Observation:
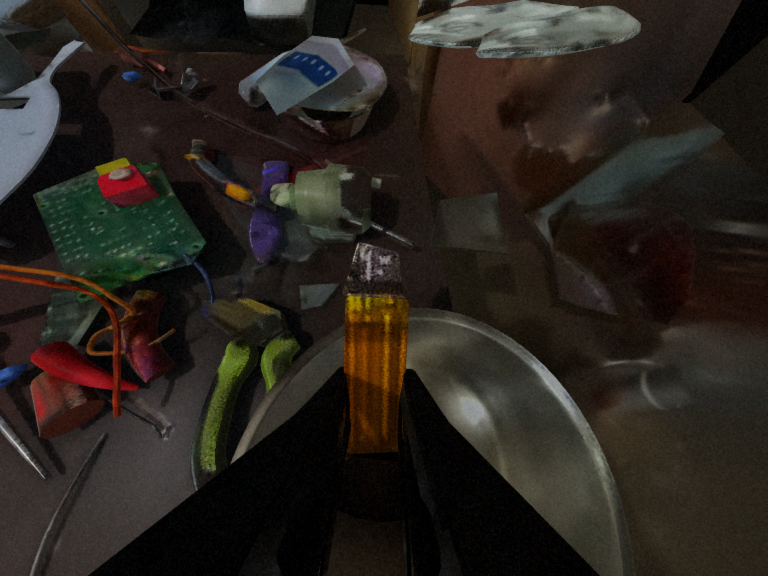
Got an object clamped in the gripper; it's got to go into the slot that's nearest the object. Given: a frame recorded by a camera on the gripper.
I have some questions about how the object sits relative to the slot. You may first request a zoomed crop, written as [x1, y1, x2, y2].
[190, 220, 490, 520]
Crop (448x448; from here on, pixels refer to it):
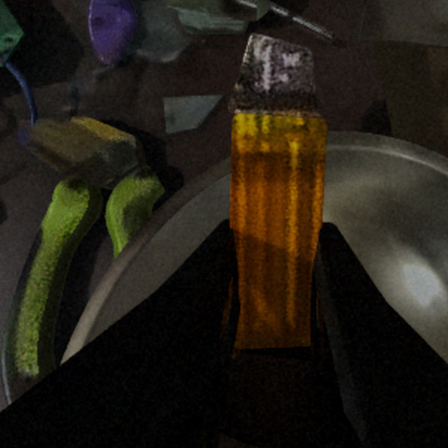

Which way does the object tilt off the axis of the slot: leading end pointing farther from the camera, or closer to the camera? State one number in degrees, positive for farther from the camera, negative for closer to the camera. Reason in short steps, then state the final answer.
If it were straight, the object would be seen about 52° from end-on
It's seen about 50° from end-on
Its back end leans 52 - 50 = 2° closer to the camera, so its leading end points farther from the camera
Answer: 2

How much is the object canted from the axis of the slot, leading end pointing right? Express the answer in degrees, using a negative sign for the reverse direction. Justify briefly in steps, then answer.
Leading end at x=269, y=334
50 mm back along its center line: x=282, y=161
If it were straight, that would be at x=282, y=159
The difference has a component of 0.9 px right
At about 3.73 px/mm, that's 0.9 / 3.73 = 0.2 mm
Its back end leans asin(0.2 / 50) = 0° that way
Answer: 0

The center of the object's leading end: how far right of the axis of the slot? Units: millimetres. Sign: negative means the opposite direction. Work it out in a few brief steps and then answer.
Leading end at x=269, y=334, slot at x=283, y=339
Gap along the axis ≈ 4.7 mm
Pushed straight in, it lands at x=268, y=350
Its miss has a component of 14.2 px left
Scale that way ≈ 3.47 px/mm
Offset = 14.2 / 3.47 = 4.1 mm
Answer: -4.1

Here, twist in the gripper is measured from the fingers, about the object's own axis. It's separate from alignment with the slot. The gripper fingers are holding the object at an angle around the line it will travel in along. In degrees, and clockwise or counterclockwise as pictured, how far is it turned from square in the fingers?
4 degrees, counterclockwise

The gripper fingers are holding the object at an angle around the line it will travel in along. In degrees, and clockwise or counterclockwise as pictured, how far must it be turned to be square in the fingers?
4 degrees, clockwise

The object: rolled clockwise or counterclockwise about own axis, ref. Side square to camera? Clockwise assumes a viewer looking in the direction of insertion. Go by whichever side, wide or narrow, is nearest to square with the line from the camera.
Counterclockwise

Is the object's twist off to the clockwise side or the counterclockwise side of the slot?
counterclockwise

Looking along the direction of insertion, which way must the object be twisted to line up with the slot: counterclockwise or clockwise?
clockwise

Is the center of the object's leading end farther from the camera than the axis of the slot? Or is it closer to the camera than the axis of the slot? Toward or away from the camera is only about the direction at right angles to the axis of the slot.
Closer

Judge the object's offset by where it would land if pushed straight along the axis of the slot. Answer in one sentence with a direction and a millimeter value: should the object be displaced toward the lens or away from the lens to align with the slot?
It should be displaced 4.5 mm away from the lens.

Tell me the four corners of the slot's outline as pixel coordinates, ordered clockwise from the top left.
x=242, y=319, x=327, y=328, x=330, y=362, x=233, y=352

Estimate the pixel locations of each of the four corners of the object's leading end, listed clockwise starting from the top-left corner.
x=231, y=319, x=306, y=321, x=311, y=351, x=227, y=350

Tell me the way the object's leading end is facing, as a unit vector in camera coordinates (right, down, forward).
[-0.08, 0.99, 0.11]
